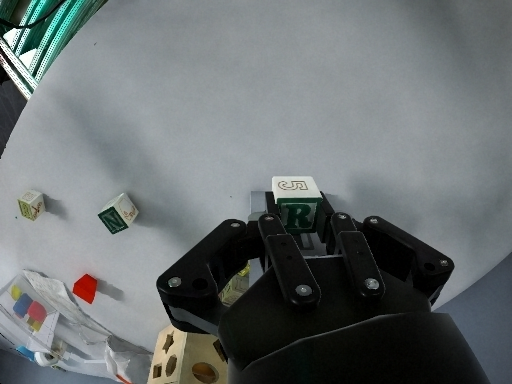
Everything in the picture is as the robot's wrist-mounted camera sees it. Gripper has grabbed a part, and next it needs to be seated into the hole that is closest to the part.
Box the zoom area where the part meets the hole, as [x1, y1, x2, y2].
[240, 180, 340, 280]
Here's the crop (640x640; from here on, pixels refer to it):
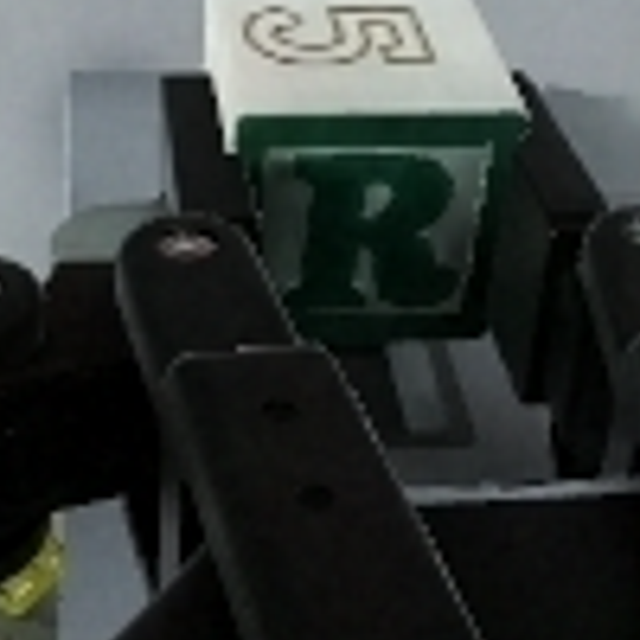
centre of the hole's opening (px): (300, 347)
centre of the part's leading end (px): (335, 264)
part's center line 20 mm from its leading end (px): (350, 119)
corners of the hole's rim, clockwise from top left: (164, 271), (402, 272), (450, 430), (178, 434)
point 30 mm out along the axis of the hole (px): (327, 134)
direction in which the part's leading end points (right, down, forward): [0.00, 0.87, 0.50]
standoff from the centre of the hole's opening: 11.6 mm
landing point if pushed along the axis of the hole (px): (324, 341)
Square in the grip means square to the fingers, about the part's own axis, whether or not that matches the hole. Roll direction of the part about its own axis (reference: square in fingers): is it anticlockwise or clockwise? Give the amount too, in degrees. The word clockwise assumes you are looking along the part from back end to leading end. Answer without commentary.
0.5° anticlockwise
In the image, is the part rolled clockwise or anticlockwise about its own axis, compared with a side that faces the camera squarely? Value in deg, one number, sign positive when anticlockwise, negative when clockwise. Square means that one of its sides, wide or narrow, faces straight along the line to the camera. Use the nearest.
+12.3
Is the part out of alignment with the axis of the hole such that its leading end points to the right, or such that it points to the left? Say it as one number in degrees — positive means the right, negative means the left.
+1.2
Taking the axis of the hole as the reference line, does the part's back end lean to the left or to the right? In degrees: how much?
1.2° left
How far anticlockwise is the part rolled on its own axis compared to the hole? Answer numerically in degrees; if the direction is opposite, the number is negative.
+0.1
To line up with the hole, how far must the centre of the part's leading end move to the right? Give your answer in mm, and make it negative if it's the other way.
-2.8
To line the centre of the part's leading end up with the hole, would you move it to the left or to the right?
left
